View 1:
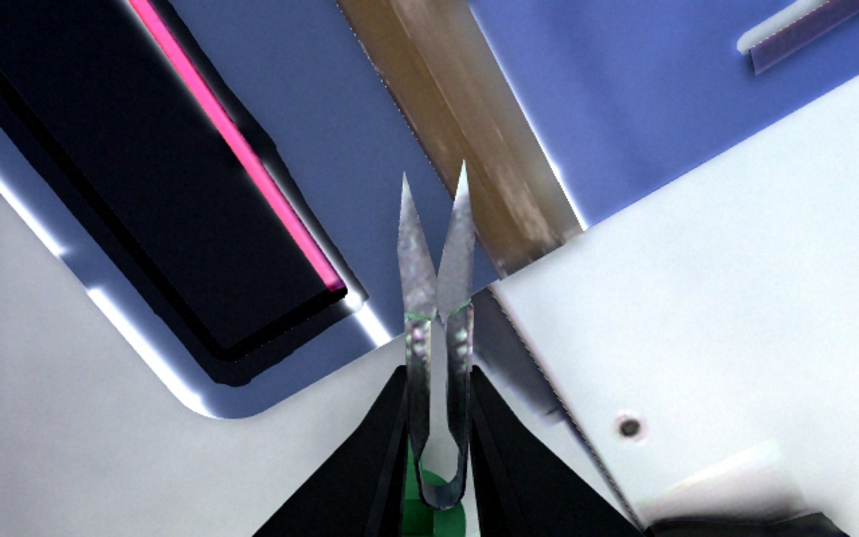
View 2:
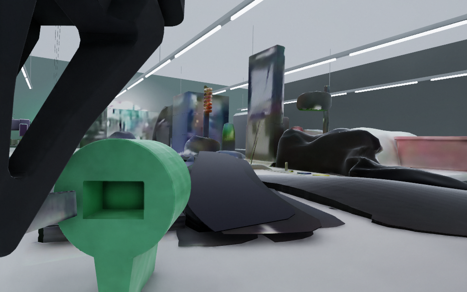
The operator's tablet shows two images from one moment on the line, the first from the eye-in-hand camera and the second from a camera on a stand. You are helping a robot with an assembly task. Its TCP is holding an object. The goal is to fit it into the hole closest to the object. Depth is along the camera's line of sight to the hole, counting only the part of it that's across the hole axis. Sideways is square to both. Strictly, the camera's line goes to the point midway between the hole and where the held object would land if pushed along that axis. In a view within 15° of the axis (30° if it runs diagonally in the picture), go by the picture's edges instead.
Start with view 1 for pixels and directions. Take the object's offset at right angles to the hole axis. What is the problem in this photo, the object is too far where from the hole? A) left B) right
B

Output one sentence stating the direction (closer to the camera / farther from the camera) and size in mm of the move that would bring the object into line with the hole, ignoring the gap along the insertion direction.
Move it 0.7 mm farther from the camera.

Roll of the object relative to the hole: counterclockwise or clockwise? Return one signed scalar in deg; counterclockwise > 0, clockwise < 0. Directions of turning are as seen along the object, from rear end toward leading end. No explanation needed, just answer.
+6

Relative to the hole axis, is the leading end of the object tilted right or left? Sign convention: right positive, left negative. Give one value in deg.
+1

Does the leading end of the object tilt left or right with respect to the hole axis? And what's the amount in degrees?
1° right

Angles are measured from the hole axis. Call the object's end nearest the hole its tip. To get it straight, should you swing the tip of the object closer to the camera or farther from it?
closer
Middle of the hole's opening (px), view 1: (401, 516)
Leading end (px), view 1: (441, 499)
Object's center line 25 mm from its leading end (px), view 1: (440, 441)
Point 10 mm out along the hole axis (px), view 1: (401, 492)
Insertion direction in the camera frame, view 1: [0.00, 0.97, 0.23]
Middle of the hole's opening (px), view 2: (113, 200)
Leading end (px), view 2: (63, 203)
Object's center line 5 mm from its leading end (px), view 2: (53, 205)
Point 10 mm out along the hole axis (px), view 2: (100, 206)
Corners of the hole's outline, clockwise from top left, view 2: (82, 180), (144, 181), (143, 219), (82, 218)
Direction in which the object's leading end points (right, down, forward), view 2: [-0.01, 0.08, 1.00]
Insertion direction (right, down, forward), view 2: [0.00, -0.01, 1.00]
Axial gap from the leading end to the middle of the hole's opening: 7.6 mm
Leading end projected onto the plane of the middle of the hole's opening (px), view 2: (75, 199)
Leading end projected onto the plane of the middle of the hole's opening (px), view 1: (441, 517)

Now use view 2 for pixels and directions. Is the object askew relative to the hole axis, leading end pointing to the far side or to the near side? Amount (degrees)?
3° to the far side
